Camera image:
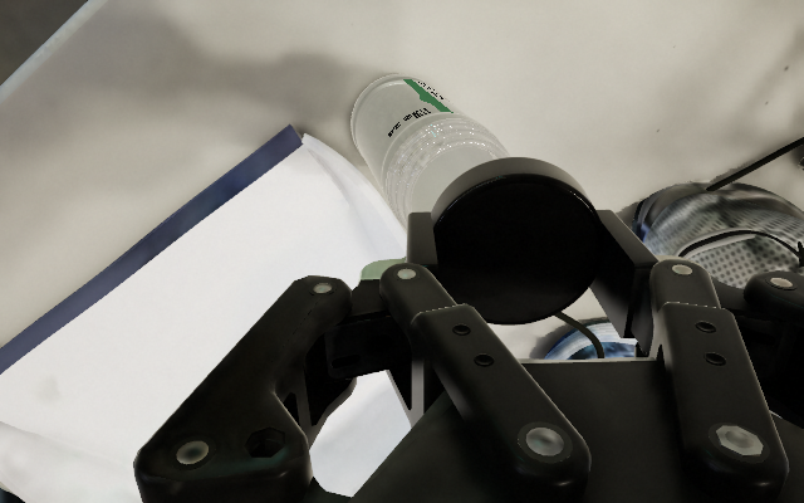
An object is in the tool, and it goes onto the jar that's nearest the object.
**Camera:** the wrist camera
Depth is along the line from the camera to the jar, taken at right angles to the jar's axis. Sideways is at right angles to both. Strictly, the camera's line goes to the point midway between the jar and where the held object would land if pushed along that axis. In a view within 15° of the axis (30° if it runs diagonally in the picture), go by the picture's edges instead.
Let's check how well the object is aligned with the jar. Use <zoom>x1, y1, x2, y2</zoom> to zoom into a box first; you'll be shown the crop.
<zoom>330, 30, 650, 350</zoom>
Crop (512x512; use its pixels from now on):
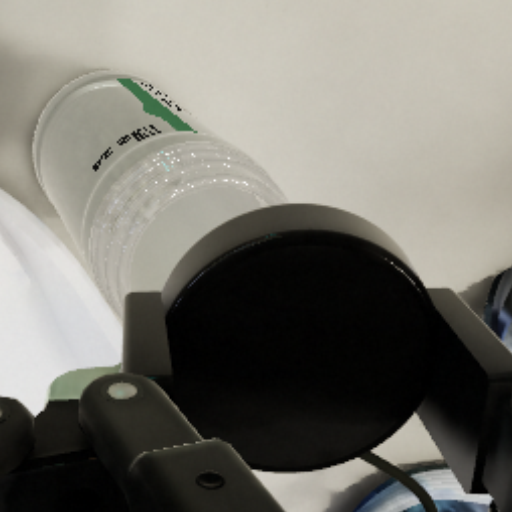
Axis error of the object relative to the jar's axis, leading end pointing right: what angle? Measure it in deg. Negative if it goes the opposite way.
+13
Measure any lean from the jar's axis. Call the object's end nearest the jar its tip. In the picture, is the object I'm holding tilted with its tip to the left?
No
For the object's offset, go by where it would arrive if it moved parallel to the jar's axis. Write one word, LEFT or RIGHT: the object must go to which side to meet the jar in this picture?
LEFT
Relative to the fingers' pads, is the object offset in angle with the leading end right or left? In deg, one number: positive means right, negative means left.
+2
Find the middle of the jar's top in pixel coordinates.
(212,270)
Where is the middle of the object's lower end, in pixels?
(286,328)
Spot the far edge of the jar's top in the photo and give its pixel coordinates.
(266,330)
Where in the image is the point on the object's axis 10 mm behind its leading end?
(294,355)
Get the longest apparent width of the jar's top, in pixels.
199 px
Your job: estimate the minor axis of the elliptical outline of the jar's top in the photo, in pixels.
168 px
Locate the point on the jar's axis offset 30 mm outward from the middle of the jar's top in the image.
(265,331)
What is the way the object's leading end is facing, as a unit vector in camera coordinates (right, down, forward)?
[0.03, -0.51, 0.86]
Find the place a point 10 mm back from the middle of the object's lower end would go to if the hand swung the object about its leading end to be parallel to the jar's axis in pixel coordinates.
(309,353)
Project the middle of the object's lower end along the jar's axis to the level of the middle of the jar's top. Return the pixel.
(228,264)
